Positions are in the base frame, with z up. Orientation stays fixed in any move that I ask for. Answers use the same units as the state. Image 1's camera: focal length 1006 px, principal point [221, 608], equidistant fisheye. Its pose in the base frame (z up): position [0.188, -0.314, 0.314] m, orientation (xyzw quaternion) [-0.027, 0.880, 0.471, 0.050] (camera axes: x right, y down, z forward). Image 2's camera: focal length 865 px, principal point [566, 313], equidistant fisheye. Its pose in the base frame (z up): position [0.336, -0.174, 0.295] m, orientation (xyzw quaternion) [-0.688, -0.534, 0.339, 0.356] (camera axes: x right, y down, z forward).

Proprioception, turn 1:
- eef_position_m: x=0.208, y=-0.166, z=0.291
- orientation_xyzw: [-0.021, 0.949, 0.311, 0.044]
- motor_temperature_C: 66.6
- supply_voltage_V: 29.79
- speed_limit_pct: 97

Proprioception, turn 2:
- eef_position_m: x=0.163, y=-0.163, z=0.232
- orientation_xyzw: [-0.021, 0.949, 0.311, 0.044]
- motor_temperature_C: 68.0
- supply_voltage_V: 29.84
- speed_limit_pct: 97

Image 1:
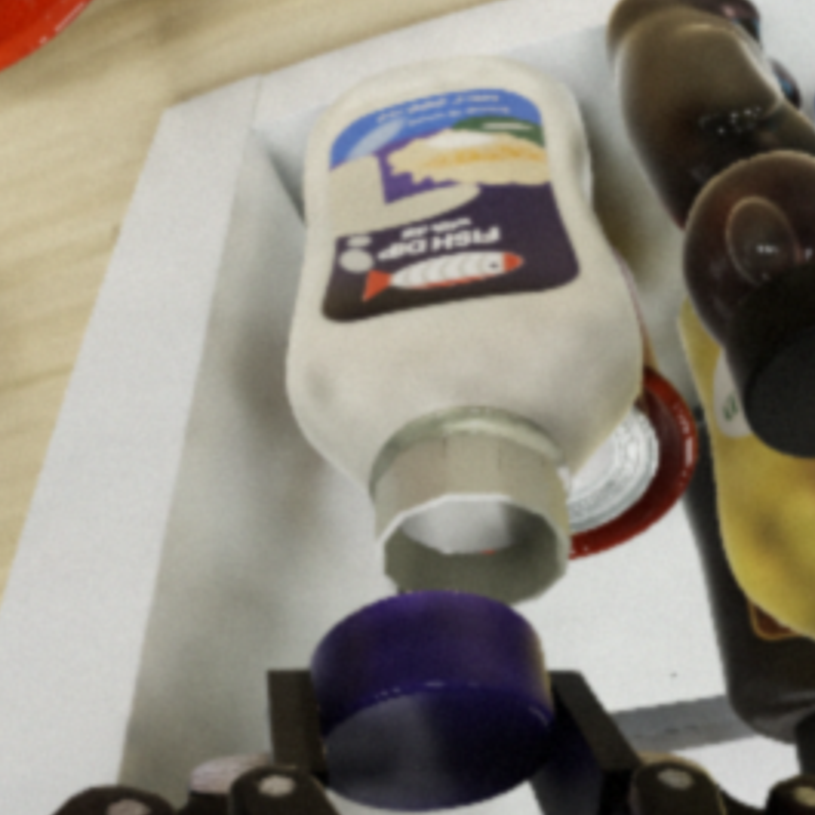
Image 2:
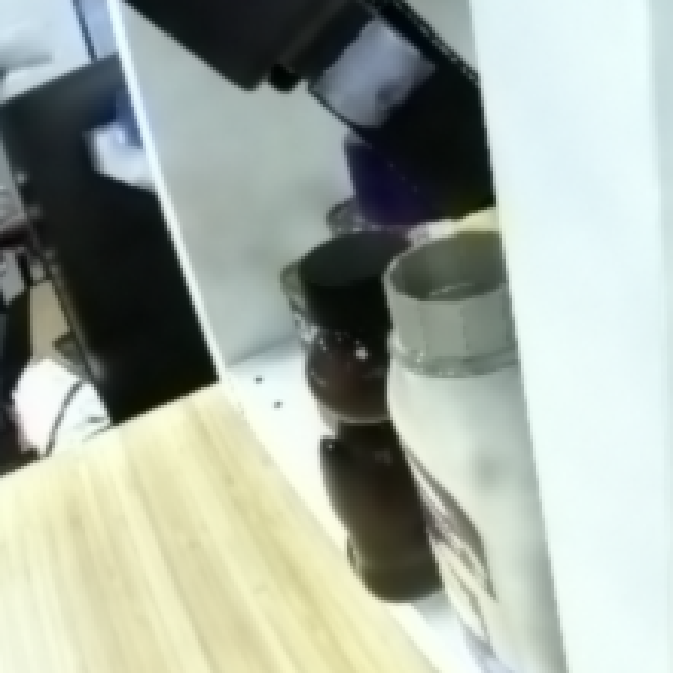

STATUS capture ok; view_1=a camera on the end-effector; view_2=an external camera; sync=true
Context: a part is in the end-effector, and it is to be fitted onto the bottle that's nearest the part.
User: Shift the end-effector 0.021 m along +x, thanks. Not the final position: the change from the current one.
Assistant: x=0.021, y=0.000, z=0.000
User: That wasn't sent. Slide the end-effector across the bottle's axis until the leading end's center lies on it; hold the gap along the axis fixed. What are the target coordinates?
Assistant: x=0.154, y=-0.165, z=0.232
